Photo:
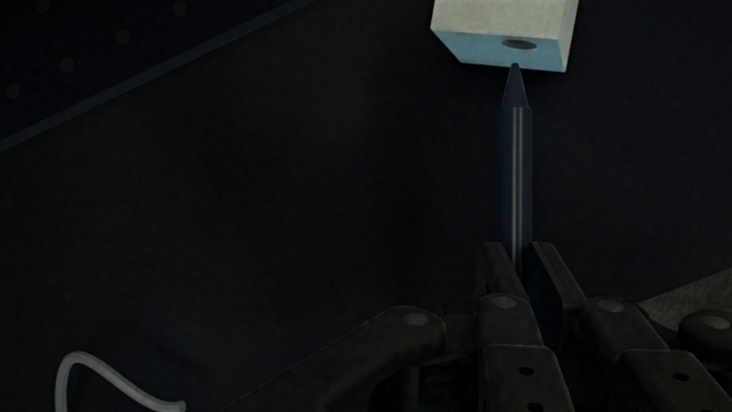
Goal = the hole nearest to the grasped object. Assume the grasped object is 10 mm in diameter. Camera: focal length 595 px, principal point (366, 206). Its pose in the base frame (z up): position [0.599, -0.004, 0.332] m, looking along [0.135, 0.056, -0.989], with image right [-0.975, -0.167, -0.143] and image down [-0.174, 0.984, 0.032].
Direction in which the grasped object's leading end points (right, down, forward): [0.04, -0.99, 0.12]
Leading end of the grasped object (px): (514, 63)
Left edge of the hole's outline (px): (501, 42)
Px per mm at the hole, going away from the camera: 0.8
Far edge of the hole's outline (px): (518, 48)

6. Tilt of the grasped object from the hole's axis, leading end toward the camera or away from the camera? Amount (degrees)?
Away, 8°
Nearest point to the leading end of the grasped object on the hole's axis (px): (514, 68)

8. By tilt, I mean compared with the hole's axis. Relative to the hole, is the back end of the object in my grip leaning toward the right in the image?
Yes

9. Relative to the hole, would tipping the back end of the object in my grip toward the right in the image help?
No
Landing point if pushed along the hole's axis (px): (519, 39)

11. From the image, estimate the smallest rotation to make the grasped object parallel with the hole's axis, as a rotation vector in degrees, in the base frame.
[-9, 0, -9]

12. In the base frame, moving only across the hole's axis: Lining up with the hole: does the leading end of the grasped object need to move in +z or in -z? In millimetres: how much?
-z, 6 mm
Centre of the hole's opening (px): (518, 44)

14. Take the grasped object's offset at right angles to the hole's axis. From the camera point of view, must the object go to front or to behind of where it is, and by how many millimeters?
To behind, 6 mm

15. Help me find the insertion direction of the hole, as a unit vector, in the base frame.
[0.00, -1.00, 0.00]
